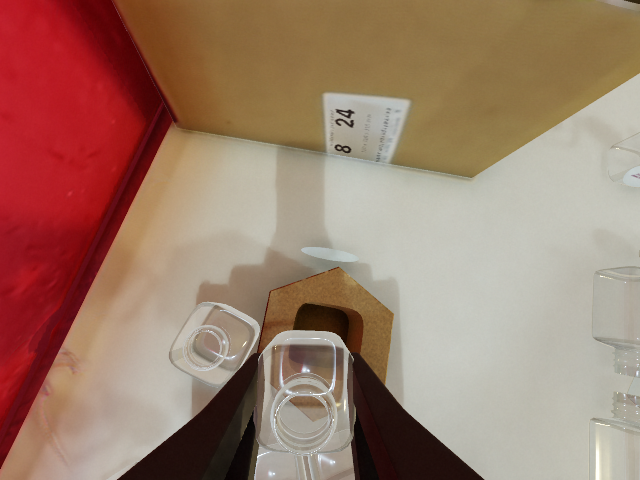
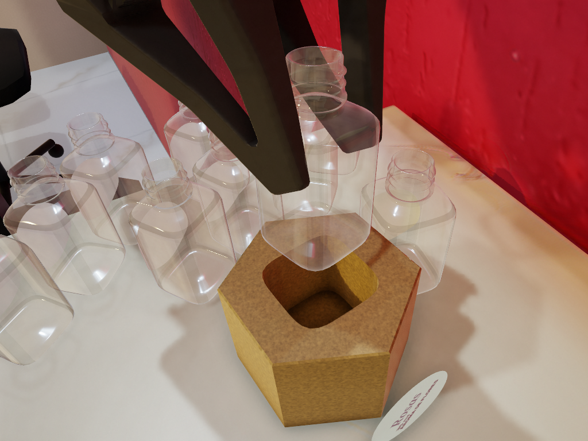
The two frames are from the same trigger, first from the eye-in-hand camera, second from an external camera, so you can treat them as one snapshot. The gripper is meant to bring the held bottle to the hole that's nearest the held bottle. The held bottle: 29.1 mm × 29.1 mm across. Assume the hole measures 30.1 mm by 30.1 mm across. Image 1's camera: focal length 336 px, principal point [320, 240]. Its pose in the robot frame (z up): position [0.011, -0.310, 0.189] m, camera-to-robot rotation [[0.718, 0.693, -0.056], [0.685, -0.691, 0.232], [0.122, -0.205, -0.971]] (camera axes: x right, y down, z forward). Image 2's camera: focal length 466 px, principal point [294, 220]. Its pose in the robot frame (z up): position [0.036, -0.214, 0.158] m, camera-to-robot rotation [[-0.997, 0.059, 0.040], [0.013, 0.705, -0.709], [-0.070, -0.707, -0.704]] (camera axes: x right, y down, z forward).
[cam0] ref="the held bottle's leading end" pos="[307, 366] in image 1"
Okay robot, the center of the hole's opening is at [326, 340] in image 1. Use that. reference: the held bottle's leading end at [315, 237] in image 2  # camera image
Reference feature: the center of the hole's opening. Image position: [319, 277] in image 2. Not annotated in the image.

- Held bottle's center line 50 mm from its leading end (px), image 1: [304, 408]
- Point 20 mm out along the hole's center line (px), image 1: [334, 345]
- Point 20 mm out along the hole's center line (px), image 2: [317, 233]
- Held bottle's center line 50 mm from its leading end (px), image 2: [314, 90]
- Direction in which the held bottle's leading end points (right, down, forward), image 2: [0.03, 0.78, 0.63]
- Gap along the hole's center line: 5 mm
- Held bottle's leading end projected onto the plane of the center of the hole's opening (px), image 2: [315, 246]
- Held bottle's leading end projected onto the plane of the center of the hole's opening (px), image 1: [306, 365]
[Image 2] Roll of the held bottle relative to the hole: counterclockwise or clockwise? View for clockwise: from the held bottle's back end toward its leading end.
Counterclockwise
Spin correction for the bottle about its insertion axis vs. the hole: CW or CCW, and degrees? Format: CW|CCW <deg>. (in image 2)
CW 9
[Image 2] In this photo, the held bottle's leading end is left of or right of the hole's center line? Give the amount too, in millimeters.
Left, 1 mm
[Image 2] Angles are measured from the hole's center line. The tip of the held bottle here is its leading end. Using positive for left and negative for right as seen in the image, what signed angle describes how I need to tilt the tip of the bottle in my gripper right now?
-2°
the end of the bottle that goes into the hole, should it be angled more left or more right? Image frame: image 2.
right
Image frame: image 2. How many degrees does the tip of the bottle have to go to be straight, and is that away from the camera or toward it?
6°, away from the camera
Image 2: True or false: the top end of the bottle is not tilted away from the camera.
False
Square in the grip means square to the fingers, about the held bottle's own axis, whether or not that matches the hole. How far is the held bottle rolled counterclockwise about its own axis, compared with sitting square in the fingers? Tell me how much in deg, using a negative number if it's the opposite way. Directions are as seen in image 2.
-1
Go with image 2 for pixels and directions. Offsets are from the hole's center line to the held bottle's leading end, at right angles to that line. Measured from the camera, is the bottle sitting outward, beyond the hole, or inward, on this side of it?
Outward
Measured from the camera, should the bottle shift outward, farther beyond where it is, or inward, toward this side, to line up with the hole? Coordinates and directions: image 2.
Inward
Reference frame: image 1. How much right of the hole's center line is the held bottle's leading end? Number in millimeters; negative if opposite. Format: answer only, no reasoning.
-9
